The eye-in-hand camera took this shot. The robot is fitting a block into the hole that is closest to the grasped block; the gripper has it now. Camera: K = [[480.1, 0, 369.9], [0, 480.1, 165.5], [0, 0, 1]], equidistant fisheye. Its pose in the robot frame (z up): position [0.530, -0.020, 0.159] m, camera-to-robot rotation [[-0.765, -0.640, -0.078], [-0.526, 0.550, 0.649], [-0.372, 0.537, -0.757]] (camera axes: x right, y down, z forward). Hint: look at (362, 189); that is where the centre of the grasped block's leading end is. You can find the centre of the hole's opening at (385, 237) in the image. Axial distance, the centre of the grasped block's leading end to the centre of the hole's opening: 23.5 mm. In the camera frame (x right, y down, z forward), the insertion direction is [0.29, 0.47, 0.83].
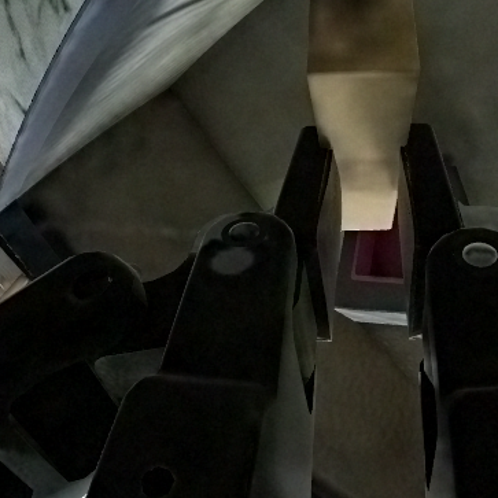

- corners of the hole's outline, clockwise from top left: (366, 200), (415, 200), (406, 278), (354, 275)
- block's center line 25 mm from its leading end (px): (359, 151)
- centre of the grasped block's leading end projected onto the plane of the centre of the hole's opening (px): (384, 220)

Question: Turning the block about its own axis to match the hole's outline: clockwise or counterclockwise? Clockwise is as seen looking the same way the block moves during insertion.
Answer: clockwise

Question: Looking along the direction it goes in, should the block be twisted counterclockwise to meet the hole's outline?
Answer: No.

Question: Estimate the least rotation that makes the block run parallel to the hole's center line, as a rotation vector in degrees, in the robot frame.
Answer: [-5, 7, 15]

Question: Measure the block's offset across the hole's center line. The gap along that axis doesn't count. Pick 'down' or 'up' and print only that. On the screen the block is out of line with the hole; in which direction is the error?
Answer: up

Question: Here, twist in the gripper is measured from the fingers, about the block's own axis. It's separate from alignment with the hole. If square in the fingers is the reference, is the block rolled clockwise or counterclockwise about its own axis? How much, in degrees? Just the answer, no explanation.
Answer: 2° counterclockwise

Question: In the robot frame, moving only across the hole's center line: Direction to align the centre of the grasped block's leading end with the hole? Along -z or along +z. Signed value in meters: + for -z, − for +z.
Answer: -0.005

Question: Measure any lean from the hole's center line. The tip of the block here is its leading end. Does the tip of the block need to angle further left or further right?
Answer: Further right

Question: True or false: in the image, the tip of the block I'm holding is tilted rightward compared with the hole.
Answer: False

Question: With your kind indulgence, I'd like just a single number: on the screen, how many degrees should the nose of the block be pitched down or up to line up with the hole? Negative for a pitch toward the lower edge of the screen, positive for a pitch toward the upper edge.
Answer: -6°

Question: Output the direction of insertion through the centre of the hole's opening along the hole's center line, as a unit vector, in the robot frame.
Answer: [-0.59, 0.65, -0.48]
